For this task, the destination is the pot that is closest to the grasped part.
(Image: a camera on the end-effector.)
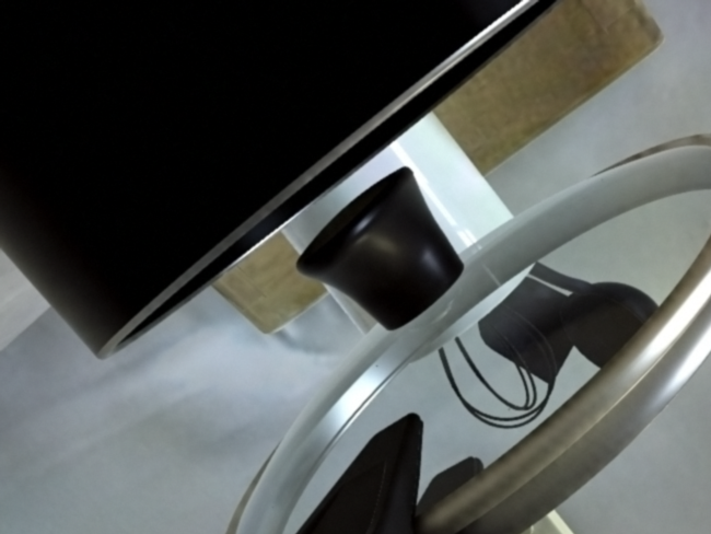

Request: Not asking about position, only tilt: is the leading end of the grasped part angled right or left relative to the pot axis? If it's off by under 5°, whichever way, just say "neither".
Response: neither

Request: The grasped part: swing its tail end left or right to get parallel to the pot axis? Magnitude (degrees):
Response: 2° left

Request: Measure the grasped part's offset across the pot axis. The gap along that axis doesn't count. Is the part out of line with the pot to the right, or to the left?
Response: left

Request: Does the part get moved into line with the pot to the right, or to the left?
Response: right

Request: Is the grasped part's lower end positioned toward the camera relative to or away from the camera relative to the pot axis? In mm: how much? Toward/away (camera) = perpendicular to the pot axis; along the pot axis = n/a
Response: Unclear from this view: probably between 6.0 mm toward and 22.0 mm away. A closer look or another angle would help.

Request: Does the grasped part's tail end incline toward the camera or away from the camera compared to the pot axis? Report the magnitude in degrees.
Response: 1° away

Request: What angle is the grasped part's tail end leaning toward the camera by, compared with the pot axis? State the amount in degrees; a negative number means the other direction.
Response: -1

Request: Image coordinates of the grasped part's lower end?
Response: (347, 205)

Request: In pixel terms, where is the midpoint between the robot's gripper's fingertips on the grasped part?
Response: (430, 451)

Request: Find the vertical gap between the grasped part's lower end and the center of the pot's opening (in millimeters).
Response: 7.2

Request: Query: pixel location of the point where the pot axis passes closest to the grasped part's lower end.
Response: (381, 177)

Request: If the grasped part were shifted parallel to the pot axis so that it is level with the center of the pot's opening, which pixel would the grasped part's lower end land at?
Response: (329, 183)
